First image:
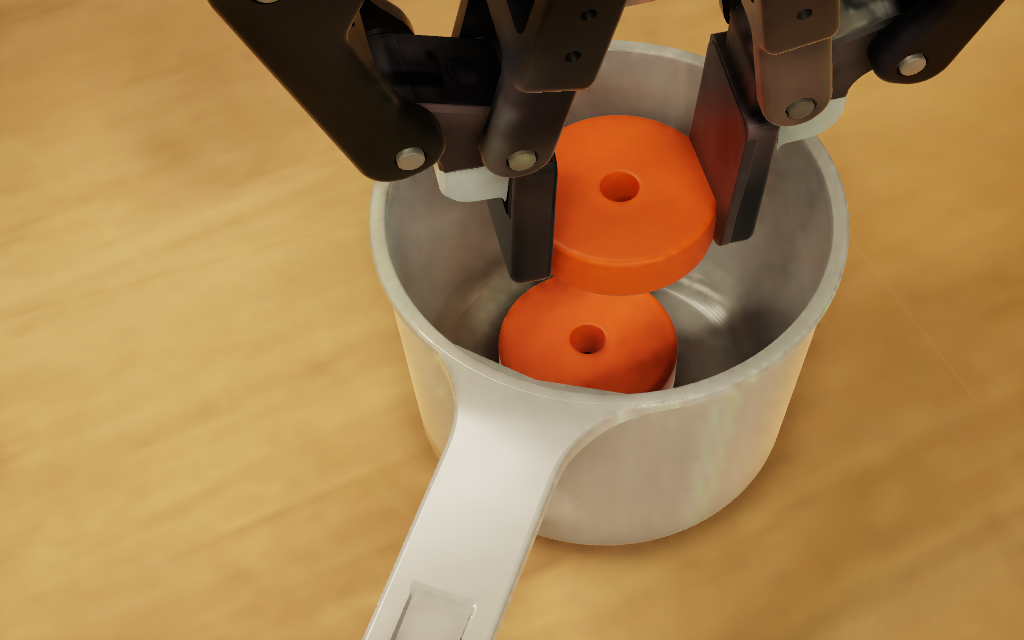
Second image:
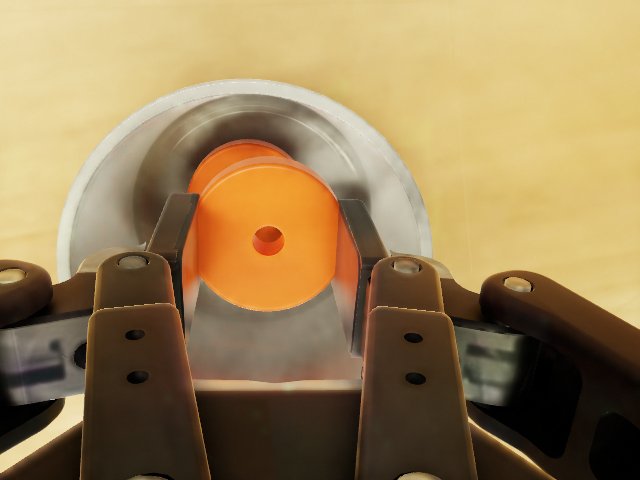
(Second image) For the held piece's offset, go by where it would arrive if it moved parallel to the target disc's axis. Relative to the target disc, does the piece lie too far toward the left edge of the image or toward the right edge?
It lies too far toward the right edge.
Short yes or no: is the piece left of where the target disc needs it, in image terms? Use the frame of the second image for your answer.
No
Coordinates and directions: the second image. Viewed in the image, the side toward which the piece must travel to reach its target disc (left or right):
Left
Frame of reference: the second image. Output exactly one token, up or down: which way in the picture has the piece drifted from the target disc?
up
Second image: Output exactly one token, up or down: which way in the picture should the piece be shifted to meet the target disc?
down
